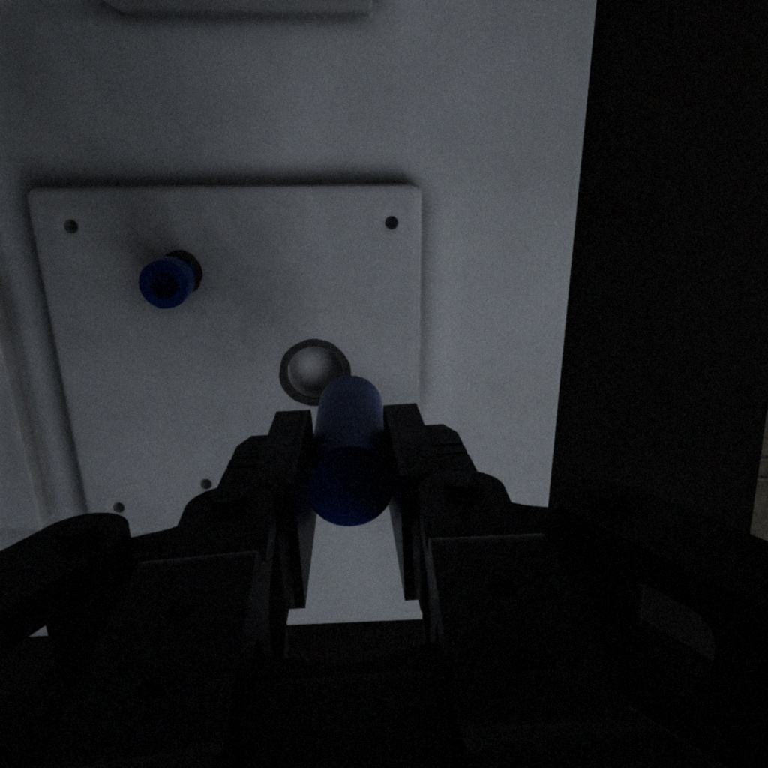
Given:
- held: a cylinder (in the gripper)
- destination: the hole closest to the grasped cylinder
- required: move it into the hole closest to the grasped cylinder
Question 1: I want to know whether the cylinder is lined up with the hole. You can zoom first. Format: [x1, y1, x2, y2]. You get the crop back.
[190, 310, 490, 610]
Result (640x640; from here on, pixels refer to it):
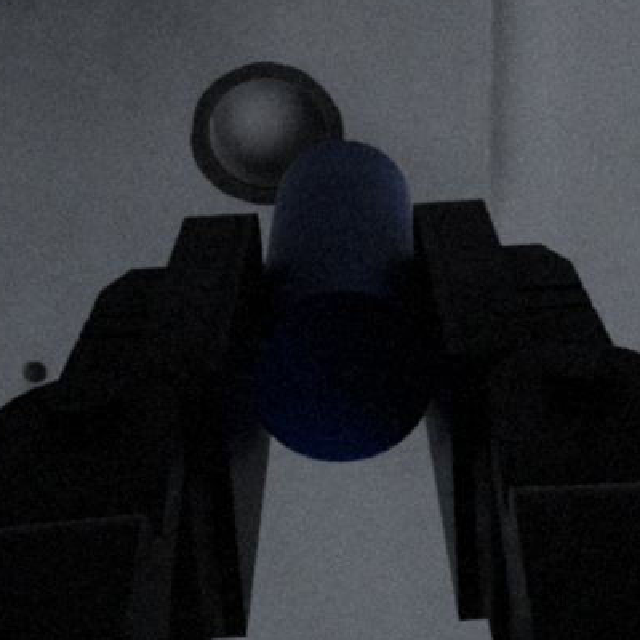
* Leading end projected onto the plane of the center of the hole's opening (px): (341, 117)
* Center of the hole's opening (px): (267, 134)
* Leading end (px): (343, 203)
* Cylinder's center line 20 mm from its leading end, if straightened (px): (344, 272)
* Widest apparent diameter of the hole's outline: 119 px
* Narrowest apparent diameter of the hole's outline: 110 px
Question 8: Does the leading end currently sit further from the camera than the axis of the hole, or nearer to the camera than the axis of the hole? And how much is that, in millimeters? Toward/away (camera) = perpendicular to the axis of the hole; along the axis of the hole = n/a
Nearer, 3.3 mm
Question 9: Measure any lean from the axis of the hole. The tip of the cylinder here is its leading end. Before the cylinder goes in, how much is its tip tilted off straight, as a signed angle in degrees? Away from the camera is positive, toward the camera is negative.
+3.5°
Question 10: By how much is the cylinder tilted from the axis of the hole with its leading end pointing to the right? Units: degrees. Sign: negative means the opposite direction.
0.9
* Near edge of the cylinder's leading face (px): (348, 139)
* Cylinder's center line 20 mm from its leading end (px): (342, 261)
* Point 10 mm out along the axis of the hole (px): (264, 157)
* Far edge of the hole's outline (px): (264, 189)
